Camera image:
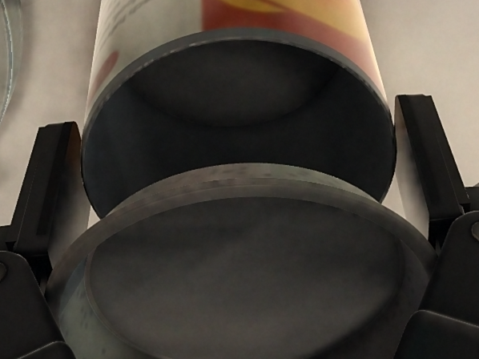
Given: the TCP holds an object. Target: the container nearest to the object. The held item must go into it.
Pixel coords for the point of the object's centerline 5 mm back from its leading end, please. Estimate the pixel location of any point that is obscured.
[247, 301]

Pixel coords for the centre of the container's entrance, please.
[240, 169]

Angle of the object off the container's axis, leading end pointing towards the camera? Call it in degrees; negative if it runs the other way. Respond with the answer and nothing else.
5

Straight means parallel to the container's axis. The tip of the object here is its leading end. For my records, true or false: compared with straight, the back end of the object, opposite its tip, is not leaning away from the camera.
False

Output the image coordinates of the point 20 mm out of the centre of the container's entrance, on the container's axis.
[245, 244]

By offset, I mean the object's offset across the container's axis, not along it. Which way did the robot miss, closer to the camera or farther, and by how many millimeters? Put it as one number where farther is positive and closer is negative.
+1 mm

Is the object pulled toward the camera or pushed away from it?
pushed

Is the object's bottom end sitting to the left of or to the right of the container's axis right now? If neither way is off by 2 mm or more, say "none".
none

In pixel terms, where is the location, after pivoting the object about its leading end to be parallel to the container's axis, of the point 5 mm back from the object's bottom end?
[247, 299]

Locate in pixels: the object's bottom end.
[246, 276]

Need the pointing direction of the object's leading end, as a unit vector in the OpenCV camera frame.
[-0.05, -0.62, 0.78]

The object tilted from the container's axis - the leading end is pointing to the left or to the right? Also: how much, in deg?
1° right

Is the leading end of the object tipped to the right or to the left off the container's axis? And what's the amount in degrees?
1° right

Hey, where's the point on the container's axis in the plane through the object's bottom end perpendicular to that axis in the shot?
[247, 271]

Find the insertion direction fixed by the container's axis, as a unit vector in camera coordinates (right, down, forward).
[-0.07, -0.55, 0.83]

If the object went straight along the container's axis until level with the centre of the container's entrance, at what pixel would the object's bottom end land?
[239, 174]
